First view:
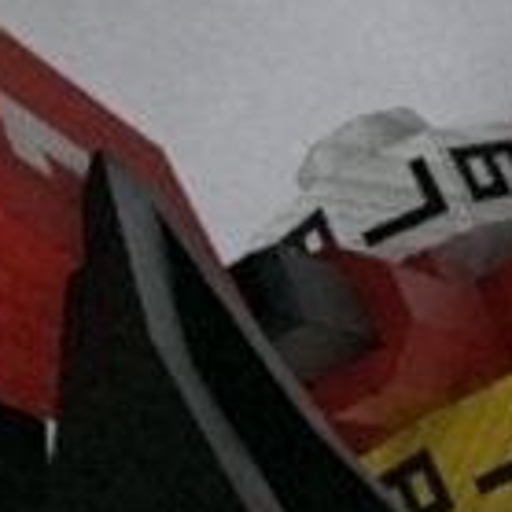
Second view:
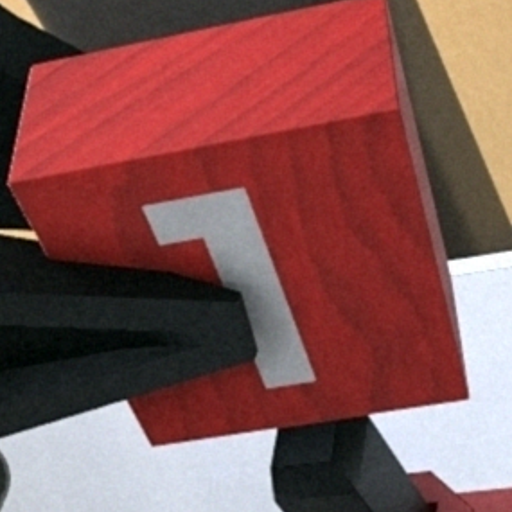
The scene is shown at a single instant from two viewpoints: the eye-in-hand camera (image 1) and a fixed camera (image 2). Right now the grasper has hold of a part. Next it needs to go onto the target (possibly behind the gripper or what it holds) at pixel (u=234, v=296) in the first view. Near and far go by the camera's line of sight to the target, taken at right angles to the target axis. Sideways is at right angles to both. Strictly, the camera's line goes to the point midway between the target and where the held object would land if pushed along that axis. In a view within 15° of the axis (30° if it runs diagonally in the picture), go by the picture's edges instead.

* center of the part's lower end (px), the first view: (160, 299)
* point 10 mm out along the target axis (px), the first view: (192, 283)
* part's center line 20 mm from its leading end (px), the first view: (58, 239)
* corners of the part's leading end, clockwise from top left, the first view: (57, 233), (163, 147), (285, 376), (158, 469)
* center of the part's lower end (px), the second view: (304, 362)
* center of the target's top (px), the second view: (305, 436)
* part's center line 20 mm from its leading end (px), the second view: (266, 260)
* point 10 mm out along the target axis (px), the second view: (272, 390)
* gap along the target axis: 6.5 mm
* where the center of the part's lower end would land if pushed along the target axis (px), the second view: (325, 392)
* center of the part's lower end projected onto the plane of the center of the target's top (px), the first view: (188, 308)
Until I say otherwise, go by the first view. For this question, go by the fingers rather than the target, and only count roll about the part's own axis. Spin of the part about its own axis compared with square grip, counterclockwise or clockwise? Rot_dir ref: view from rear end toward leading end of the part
counterclockwise
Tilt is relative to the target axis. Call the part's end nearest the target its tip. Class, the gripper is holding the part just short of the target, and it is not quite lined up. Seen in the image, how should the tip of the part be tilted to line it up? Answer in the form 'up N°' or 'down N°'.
up 9°
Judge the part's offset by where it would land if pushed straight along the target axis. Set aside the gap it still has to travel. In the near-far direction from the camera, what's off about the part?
It's too far from the camera.
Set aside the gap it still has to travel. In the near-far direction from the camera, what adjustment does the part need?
Move it nearer the camera.
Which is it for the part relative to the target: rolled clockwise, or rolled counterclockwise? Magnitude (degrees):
15° counterclockwise
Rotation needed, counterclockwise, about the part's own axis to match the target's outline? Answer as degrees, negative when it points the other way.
-15
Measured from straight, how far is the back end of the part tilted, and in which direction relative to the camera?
7°, away from the camera
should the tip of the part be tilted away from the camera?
yes
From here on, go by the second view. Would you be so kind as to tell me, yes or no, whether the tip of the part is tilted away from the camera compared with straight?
Yes
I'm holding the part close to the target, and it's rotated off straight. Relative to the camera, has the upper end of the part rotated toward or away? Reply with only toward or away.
toward
